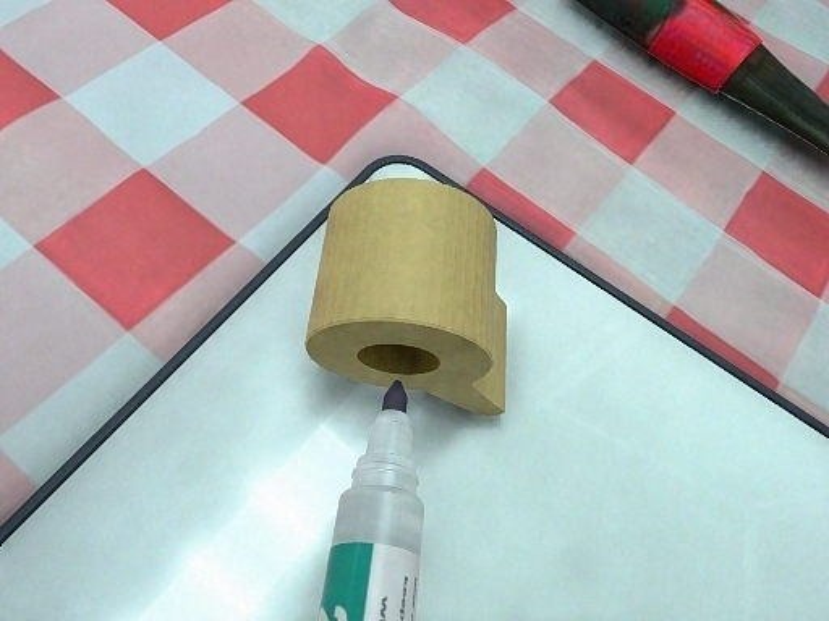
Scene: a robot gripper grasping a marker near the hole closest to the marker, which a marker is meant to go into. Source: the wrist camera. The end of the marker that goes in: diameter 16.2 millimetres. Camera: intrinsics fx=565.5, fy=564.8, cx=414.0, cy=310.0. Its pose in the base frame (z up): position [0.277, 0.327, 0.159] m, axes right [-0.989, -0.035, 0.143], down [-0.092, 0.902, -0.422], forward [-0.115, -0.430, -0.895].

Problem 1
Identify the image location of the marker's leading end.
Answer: (397, 381)
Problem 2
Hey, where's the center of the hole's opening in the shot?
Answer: (398, 360)
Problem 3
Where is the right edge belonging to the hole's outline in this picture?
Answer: (440, 364)
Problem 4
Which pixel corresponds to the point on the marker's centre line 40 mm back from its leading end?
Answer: (372, 579)
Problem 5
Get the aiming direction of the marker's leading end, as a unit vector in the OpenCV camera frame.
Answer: [0.09, -0.79, 0.61]
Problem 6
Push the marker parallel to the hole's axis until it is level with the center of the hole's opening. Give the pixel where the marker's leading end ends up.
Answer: (400, 360)
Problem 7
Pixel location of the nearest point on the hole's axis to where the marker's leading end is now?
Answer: (396, 380)
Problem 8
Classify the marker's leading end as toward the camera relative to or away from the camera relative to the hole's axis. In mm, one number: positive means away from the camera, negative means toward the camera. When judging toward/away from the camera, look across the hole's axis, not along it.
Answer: 0.1
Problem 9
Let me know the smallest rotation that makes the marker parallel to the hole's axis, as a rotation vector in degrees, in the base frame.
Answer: [-12, 1, 2]
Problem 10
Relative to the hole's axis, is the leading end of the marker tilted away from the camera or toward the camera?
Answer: away
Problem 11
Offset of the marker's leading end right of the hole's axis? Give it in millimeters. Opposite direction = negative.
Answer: 0.4
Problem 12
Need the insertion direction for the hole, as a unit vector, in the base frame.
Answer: [-0.05, -1.00, 0.00]
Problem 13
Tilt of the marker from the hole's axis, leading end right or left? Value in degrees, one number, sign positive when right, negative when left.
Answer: 1
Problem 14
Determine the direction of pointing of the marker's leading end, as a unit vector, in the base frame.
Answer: [-0.09, -0.98, -0.20]
